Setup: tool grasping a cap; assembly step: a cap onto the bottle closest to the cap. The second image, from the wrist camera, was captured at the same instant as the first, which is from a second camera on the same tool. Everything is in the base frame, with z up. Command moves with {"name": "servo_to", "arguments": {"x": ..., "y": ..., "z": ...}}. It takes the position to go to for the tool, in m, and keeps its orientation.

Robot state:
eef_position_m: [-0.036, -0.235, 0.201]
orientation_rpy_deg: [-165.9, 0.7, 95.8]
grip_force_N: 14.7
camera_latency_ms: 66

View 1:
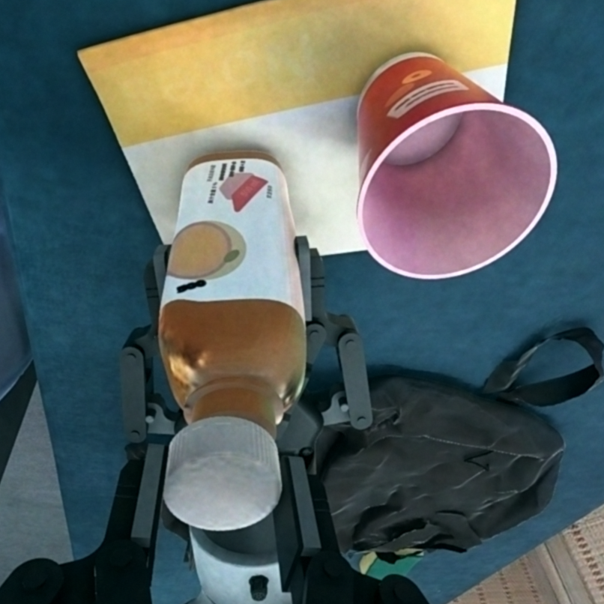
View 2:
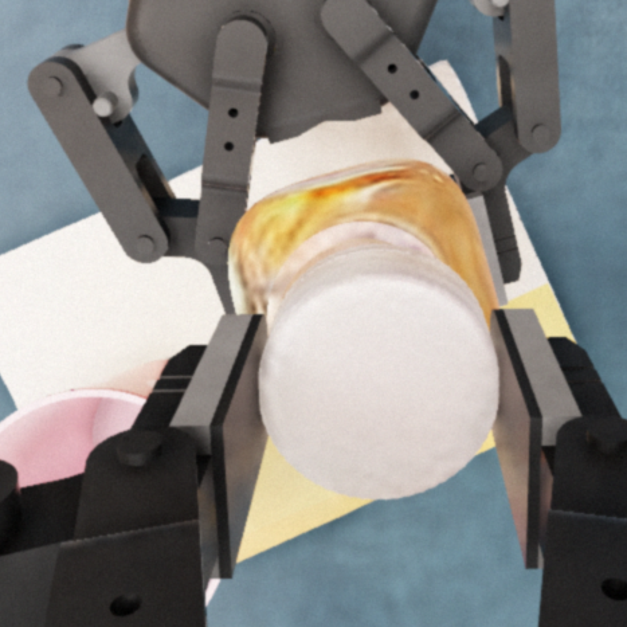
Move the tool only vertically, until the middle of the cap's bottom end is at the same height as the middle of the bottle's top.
{"name": "servo_to", "arguments": {"x": -0.036, "y": -0.235, "z": 0.191}}
